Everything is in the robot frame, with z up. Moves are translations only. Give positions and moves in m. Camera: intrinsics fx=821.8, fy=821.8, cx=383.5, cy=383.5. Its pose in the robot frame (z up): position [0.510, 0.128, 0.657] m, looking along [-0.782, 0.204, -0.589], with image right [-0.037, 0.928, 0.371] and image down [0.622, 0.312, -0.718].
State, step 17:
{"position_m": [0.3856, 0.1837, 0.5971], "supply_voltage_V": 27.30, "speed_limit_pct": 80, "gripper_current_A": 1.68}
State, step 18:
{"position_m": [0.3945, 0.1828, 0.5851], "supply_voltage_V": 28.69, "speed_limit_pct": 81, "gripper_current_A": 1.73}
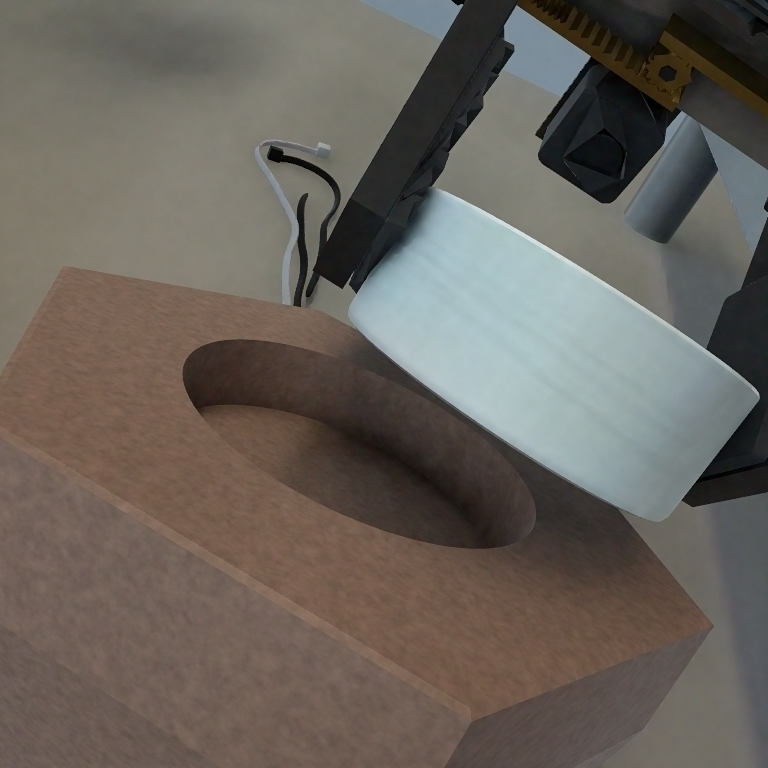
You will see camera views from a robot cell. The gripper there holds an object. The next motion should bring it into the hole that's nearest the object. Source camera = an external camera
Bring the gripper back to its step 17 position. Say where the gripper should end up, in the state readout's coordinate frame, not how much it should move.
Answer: [0.3856, 0.1837, 0.5971]
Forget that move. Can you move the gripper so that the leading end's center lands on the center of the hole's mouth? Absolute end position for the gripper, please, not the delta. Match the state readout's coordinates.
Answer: [0.3939, 0.1615, 0.5707]
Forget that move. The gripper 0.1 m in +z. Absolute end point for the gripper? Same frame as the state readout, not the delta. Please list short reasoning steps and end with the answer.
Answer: Now at [0.3945, 0.1828, 0.5851]
Move by [0.0000, 0.0000, 0.1000]
x: 0.3945 + 0.0000 = 0.3945
y: 0.1828 + 0.0000 = 0.1828
z: 0.5851 + 0.1000 = 0.6851
So: [0.3945, 0.1828, 0.6851]
